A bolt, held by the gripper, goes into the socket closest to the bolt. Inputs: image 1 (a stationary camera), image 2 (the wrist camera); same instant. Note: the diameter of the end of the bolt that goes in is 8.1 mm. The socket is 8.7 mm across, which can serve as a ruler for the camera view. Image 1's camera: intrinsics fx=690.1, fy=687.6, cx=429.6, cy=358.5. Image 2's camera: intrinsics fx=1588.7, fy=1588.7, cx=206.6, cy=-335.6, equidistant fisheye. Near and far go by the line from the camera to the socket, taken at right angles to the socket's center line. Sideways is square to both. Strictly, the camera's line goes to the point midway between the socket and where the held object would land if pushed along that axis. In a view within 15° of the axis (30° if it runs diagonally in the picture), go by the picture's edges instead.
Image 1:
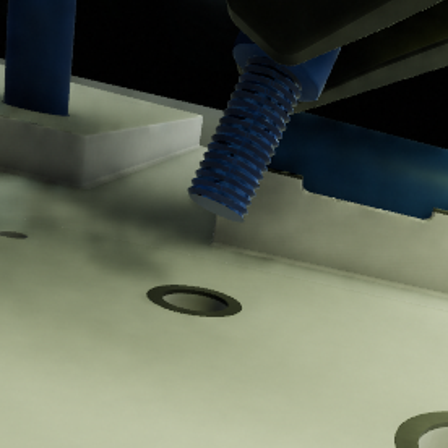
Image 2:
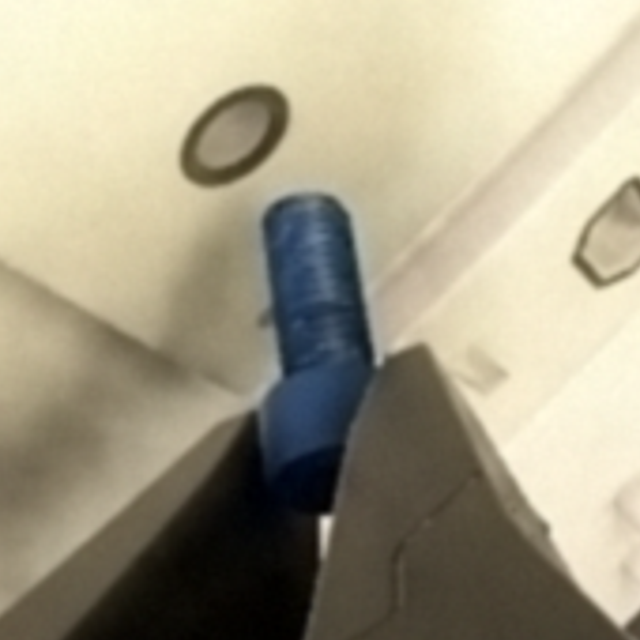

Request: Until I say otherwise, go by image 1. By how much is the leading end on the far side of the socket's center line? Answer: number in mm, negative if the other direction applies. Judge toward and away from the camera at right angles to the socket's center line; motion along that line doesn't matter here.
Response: 0
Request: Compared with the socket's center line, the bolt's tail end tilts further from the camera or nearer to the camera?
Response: Further
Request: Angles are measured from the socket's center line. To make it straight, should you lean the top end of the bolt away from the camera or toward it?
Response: toward
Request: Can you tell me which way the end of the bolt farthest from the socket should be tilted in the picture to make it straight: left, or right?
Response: Left
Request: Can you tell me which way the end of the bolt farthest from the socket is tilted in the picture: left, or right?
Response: Right
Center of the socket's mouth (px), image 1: (195, 300)
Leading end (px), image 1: (215, 207)
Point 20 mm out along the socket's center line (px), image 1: (216, 154)
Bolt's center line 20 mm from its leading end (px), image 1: (274, 77)
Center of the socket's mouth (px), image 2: (235, 137)
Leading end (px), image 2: (305, 219)
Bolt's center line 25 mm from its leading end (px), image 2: (340, 447)
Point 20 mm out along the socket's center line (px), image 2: (353, 265)
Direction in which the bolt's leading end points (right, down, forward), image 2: [-0.07, -0.51, 0.86]
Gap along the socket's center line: 13 mm
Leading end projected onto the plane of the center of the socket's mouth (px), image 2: (230, 136)
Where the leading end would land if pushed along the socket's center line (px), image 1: (201, 300)
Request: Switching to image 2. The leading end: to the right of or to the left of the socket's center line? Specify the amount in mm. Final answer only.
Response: 0 mm
